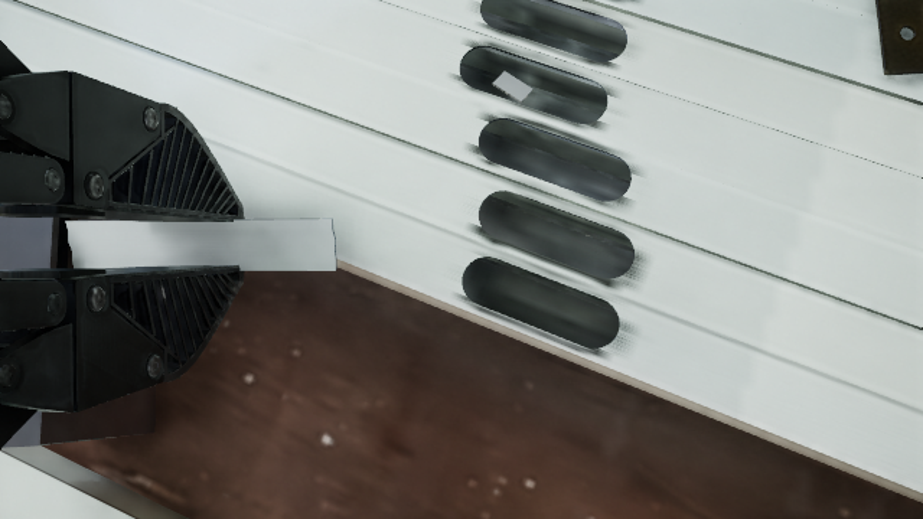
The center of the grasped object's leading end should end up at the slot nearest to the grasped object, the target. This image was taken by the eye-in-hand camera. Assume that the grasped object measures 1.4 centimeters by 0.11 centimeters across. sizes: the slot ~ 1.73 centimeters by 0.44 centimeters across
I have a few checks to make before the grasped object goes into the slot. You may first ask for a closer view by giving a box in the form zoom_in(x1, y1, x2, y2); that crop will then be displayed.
zoom_in(20, 130, 280, 390)
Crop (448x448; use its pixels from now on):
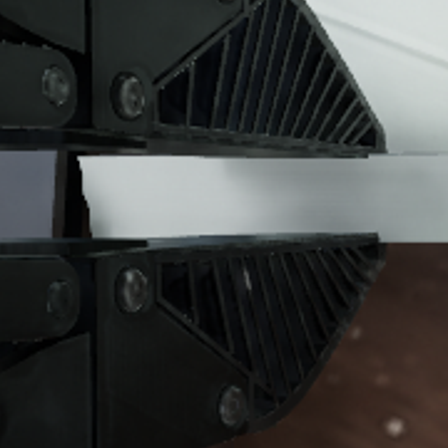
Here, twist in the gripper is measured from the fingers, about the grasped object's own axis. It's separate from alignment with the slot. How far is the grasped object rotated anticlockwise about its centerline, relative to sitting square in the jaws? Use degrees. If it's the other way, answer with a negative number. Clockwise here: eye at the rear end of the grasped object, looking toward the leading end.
14
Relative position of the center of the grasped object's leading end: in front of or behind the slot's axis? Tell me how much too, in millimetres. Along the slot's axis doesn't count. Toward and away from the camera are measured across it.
0 mm
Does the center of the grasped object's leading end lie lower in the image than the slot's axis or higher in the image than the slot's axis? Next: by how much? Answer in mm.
0 mm
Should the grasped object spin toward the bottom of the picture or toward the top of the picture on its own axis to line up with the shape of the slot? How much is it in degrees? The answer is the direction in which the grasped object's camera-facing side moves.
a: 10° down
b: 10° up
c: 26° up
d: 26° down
c
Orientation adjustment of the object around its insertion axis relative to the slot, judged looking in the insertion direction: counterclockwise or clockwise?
clockwise
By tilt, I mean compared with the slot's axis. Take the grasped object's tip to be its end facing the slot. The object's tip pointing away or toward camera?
away
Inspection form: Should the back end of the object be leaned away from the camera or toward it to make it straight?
The back end should be leaned 2° away from the camera.
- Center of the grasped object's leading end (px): (86, 198)
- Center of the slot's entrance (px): (74, 198)
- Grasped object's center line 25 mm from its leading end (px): (233, 198)
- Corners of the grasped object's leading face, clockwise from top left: (76, 157), (80, 155), (96, 239), (92, 241)
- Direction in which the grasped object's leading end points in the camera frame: [-0.99, 0.00, 0.12]
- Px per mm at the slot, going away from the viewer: 4.1
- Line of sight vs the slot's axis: 55°
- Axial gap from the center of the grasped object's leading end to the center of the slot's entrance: 2 mm
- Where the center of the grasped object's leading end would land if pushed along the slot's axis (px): (74, 199)
